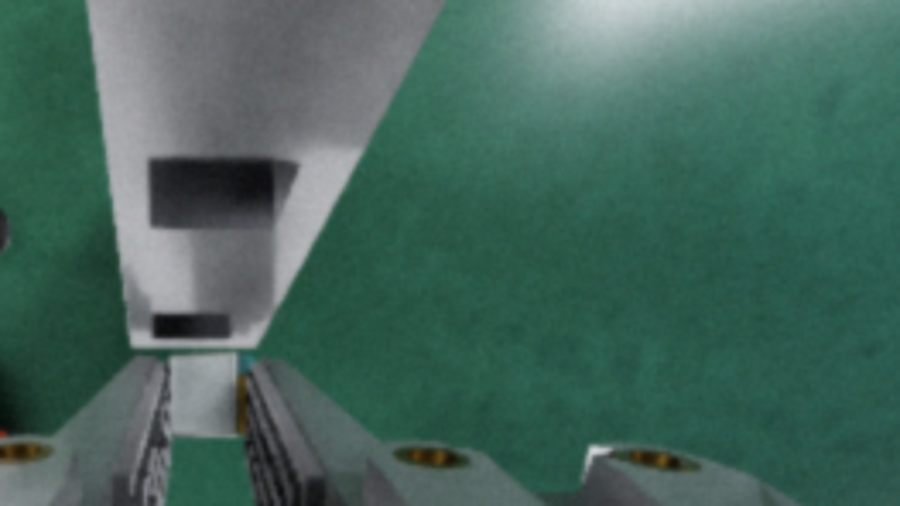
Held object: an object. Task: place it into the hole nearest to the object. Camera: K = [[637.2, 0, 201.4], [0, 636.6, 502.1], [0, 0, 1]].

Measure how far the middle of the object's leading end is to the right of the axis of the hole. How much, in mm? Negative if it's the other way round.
4
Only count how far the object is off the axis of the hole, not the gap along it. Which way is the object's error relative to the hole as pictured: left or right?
Right
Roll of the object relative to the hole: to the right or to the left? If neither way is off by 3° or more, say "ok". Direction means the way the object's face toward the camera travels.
left
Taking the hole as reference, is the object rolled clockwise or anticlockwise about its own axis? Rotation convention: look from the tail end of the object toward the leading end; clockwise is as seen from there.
anticlockwise
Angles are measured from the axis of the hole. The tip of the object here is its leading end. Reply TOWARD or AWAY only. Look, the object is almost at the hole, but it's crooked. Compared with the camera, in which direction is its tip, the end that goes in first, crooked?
TOWARD
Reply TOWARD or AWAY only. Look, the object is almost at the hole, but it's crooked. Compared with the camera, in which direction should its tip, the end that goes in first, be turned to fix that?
AWAY
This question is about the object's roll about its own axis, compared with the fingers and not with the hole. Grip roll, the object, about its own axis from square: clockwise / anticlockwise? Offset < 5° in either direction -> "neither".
anticlockwise
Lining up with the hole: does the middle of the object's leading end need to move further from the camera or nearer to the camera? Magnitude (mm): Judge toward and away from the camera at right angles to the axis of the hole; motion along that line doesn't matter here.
Can't tell exactly from this view: somewhere between 3 mm nearer and 7 mm further. A closer look or another angle would help.
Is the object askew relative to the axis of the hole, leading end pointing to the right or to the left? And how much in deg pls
left, 1°
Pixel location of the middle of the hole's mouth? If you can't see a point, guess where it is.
(193,327)
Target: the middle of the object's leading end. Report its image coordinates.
(214,355)
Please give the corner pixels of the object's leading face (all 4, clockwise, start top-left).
(166,354), (244,350), (258,356), (188,360)
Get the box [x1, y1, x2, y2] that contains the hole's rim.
[150, 312, 241, 339]
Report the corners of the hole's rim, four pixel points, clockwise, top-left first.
(150,312), (241,313), (231,339), (151,339)
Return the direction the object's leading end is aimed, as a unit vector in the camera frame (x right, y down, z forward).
[-0.03, -0.99, -0.13]
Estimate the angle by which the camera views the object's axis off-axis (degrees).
85°
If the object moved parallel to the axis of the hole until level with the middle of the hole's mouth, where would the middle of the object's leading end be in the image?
(213,322)
